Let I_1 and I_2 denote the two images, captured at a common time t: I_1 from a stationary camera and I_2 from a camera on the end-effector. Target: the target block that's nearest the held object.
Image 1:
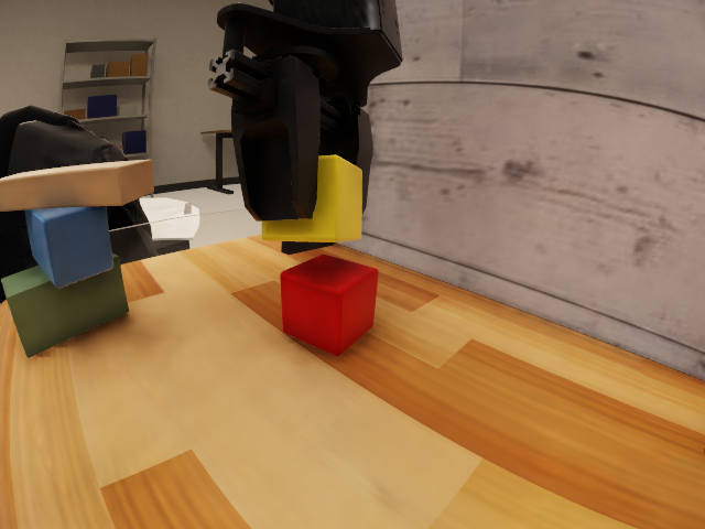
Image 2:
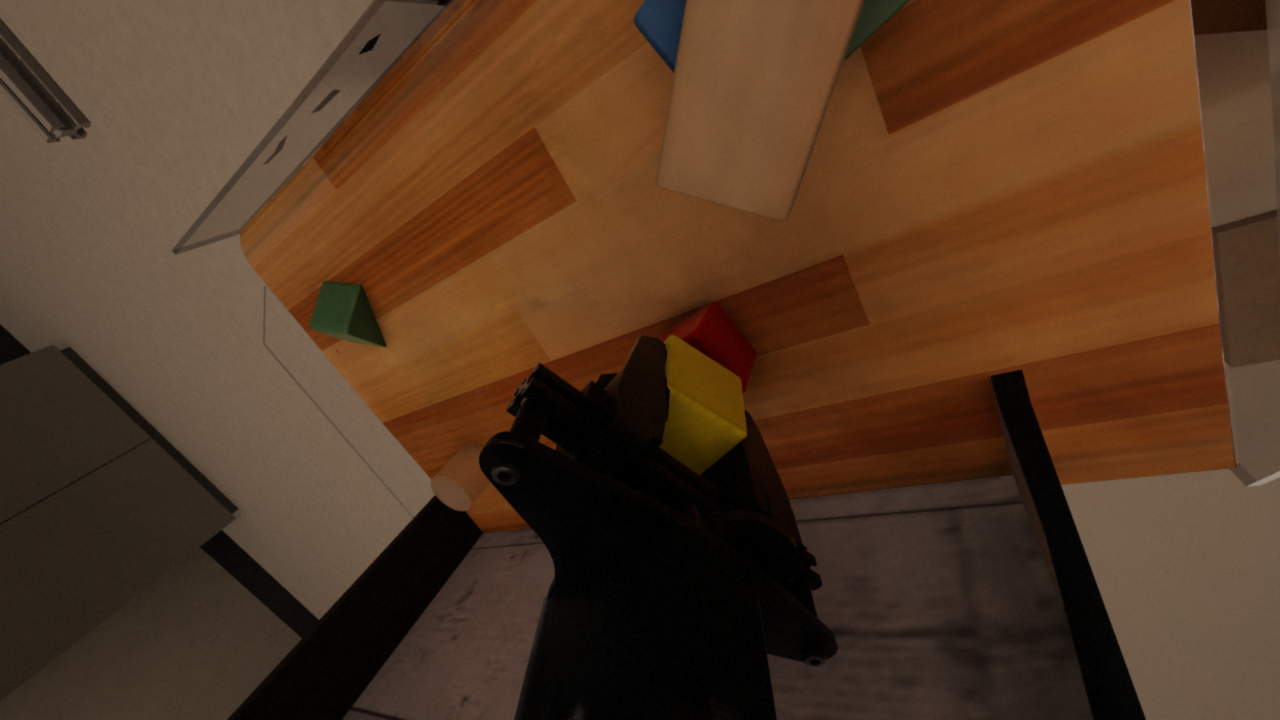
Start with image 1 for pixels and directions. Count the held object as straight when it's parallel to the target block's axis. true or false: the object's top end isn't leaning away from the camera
false
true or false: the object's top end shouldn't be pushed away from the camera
true
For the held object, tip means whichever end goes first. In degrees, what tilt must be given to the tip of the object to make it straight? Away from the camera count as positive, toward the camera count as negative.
+14.8°
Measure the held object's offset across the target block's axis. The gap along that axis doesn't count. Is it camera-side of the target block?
Yes.
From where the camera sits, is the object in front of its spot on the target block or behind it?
in front
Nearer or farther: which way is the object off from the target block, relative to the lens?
Nearer
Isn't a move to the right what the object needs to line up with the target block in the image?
Yes
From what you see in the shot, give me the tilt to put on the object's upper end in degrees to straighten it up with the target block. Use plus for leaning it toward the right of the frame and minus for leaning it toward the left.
1.7°
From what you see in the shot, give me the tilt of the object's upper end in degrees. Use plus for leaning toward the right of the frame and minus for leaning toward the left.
-1.7°
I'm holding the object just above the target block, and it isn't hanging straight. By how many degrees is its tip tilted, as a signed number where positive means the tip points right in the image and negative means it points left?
1.7°
